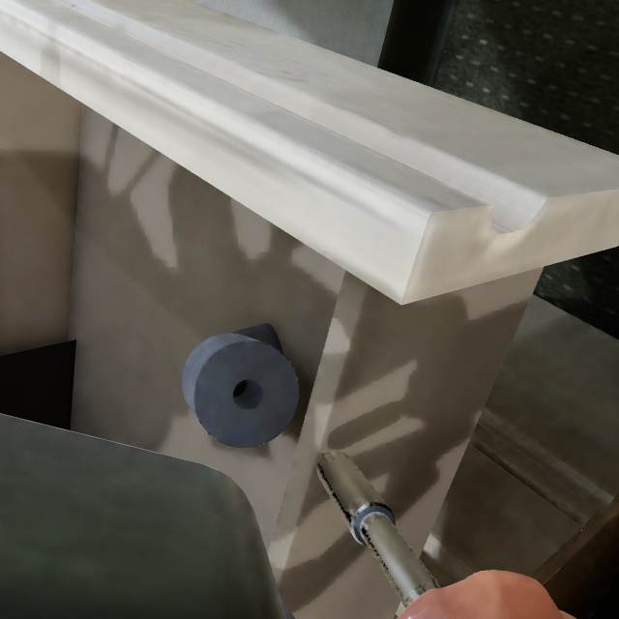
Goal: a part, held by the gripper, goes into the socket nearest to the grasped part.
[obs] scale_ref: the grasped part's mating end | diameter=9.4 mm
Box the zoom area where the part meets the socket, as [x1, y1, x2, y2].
[190, 370, 390, 570]
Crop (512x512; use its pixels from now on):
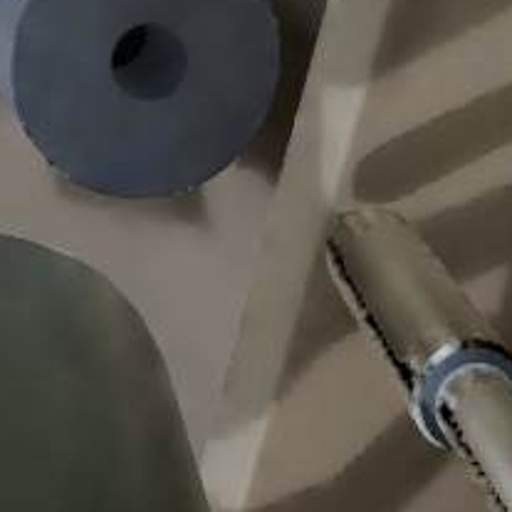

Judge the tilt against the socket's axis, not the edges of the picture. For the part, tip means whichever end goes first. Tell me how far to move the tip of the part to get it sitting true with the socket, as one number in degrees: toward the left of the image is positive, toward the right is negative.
6°

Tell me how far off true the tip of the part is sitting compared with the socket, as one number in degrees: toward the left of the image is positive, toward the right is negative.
-6°

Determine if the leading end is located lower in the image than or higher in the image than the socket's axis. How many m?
Higher, 0.0001 m

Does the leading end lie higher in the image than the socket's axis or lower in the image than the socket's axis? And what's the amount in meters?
Higher, 0.0001 m

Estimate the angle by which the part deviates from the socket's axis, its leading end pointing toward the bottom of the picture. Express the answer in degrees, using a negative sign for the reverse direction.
-3

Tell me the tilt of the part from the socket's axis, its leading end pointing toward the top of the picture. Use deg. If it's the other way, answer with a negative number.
3

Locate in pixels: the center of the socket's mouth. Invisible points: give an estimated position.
(149, 62)

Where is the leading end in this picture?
(347, 215)

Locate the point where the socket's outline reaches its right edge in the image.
(187, 60)

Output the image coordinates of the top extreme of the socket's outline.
(149, 23)

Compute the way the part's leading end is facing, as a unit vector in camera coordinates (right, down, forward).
[-0.19, -0.10, 0.98]

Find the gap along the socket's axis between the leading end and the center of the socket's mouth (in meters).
0.1003 m

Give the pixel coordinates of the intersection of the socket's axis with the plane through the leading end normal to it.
(348, 216)

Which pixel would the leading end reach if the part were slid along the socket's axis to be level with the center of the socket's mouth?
(148, 61)
